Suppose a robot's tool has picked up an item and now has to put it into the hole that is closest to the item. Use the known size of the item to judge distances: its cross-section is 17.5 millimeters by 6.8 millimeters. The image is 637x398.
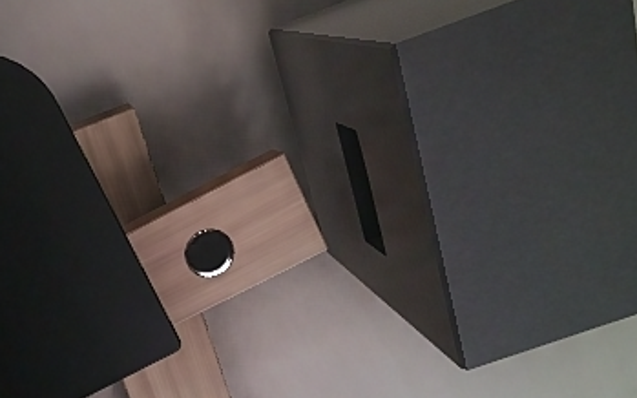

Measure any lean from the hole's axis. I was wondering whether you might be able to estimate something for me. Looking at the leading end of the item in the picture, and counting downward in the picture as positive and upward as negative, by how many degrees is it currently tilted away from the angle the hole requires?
-7.7°
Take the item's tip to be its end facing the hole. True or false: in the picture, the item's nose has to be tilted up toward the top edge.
False
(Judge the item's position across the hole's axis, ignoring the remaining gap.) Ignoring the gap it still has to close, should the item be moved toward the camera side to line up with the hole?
Yes
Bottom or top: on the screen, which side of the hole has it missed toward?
top
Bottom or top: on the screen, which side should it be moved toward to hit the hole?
bottom
